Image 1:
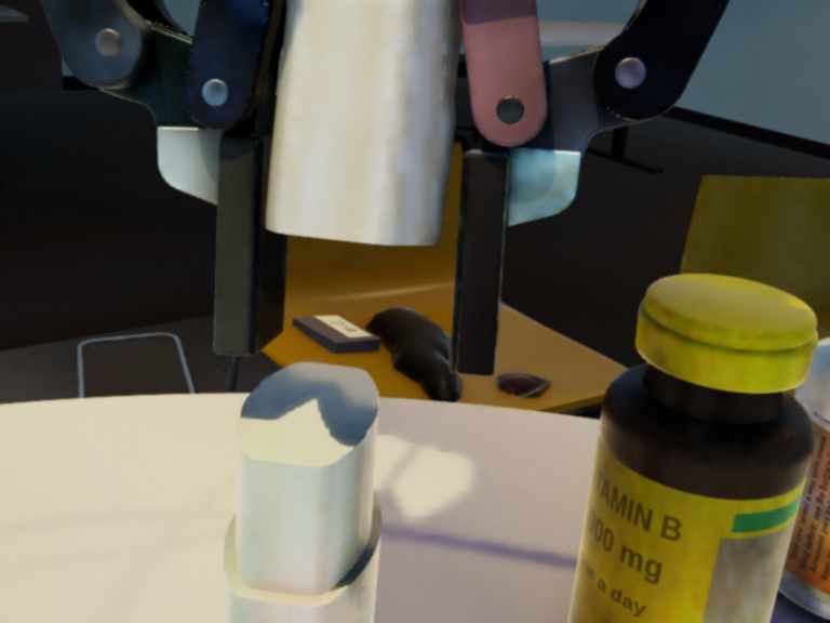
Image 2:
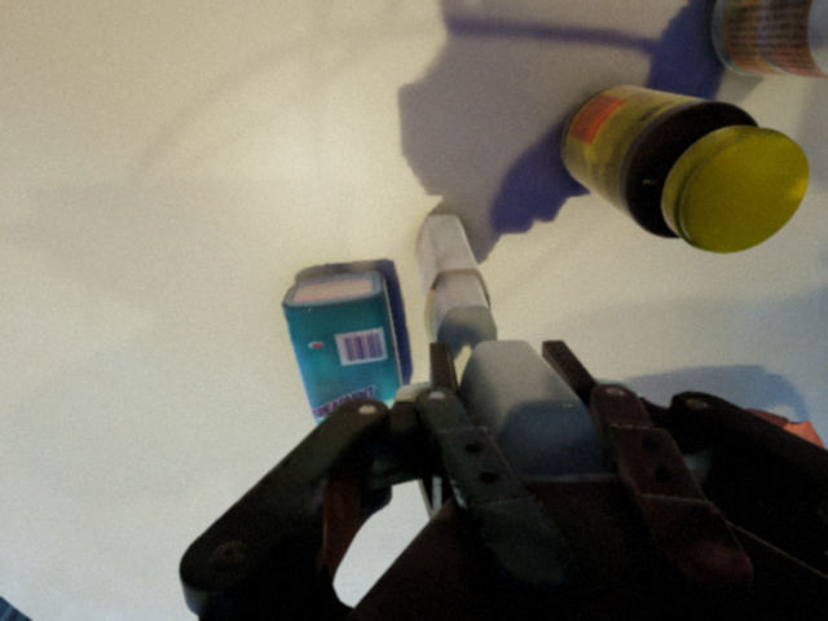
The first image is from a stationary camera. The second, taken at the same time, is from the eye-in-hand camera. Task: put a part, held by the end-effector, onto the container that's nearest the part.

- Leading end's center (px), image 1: (354, 235)
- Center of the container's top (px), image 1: (311, 407)
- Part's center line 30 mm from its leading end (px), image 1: (373, 57)
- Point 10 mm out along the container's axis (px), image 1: (313, 358)
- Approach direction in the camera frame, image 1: [-0.07, 0.92, 0.37]
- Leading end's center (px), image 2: (501, 406)
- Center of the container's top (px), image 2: (466, 350)
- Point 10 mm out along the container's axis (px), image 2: (470, 366)
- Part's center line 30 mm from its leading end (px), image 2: (527, 458)
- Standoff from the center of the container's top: 33.4 mm
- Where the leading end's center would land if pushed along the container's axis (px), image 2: (482, 347)
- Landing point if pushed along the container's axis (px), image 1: (345, 408)
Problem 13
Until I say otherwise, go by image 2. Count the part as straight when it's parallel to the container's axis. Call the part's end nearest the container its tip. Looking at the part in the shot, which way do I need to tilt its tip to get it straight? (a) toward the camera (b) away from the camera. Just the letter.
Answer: a
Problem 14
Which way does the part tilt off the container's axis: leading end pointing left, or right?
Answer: Left
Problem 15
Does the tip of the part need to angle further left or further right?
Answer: Further right
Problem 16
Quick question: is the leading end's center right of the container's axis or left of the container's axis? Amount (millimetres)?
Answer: Right, 6.3 mm
